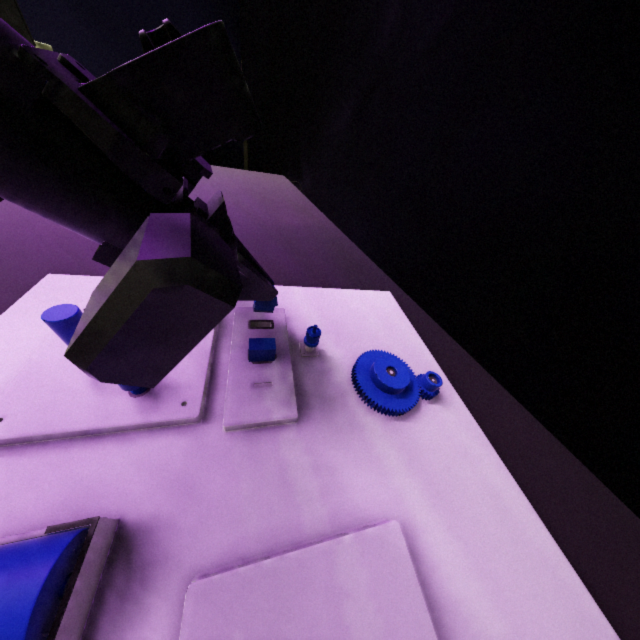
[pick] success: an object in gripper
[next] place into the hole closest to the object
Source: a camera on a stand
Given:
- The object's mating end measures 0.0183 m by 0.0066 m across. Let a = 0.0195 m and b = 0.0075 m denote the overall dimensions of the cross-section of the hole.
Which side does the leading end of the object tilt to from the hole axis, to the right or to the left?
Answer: Left
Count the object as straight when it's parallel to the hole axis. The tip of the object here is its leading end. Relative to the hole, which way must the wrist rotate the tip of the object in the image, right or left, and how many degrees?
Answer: Right, 11 degrees
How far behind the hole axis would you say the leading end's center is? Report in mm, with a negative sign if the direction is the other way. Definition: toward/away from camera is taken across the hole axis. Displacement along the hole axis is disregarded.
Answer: +4.5
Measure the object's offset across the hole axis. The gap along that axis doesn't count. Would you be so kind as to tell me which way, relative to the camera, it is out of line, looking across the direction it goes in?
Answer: Away from the camera
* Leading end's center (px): [262, 310]
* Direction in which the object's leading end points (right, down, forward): [-0.38, 0.73, 0.57]
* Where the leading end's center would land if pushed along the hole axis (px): [262, 321]
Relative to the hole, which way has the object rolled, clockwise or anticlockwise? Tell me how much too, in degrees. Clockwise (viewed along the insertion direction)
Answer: Anticlockwise, 9°
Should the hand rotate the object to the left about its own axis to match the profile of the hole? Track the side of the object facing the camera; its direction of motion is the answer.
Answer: Yes
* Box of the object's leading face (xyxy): [252, 307, 273, 312]
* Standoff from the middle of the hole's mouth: 14.8 mm
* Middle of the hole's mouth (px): [261, 324]
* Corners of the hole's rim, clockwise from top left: [250, 321], [271, 321], [271, 327], [250, 327]
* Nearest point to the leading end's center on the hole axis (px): [261, 313]
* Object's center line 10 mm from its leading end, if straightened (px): [263, 302]
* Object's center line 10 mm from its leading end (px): [265, 301]
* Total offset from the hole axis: 4.7 mm
